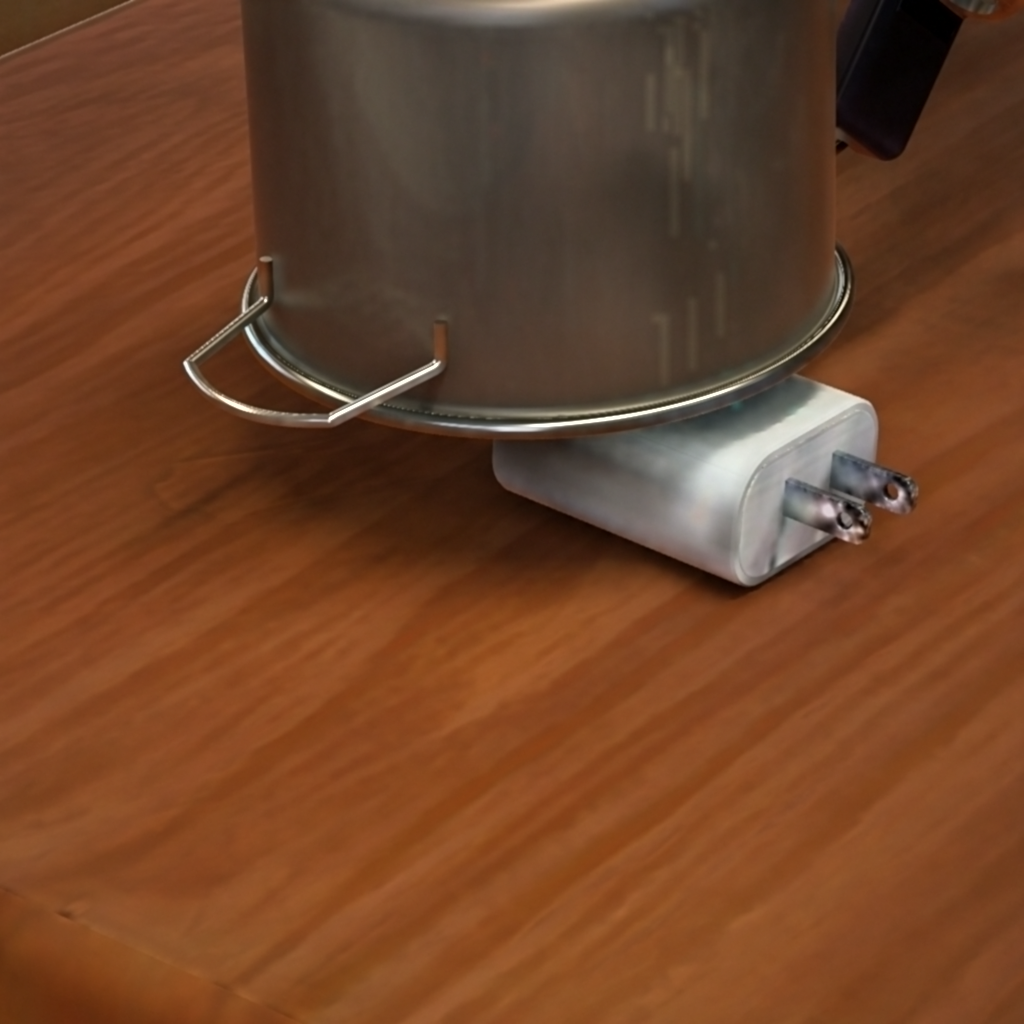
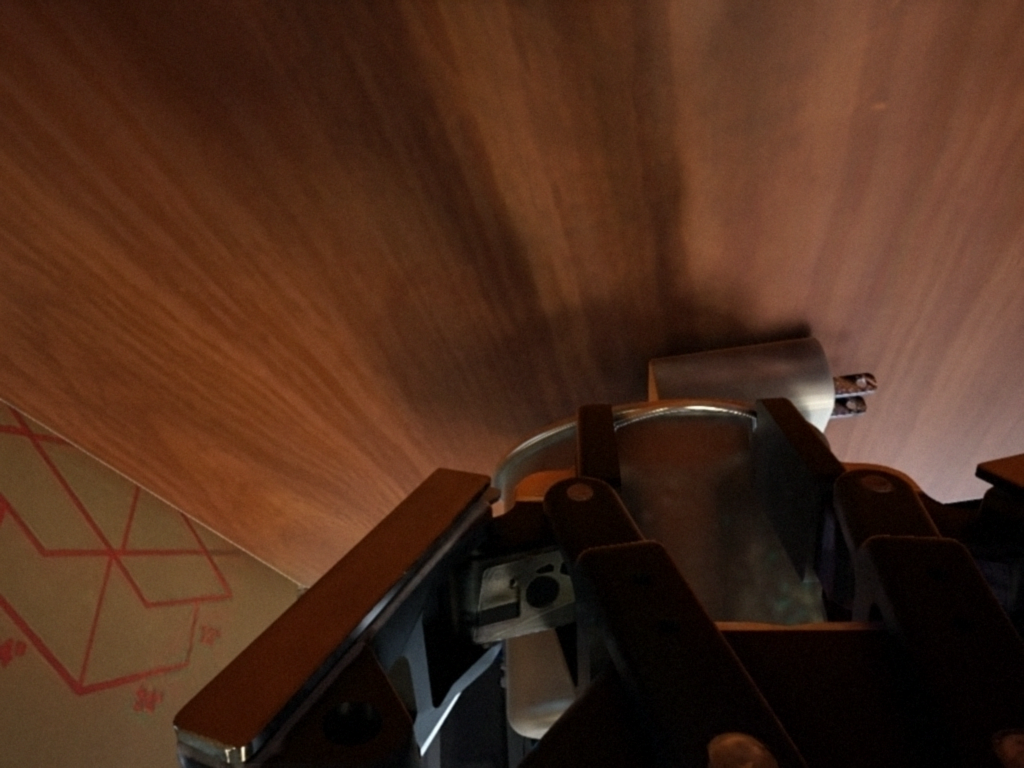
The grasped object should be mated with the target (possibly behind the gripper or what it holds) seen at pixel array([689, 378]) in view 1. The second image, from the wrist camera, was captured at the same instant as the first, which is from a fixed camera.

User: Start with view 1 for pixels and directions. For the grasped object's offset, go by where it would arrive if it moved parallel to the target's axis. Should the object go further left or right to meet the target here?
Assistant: right
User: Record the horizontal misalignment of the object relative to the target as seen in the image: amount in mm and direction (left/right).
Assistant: 23.0 mm left
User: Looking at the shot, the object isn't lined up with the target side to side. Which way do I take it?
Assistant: Right
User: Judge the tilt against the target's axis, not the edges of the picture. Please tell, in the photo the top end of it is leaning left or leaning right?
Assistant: left
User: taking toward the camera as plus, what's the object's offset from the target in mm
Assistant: -12.7 mm
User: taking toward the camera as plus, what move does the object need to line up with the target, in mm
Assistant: +12.7 mm
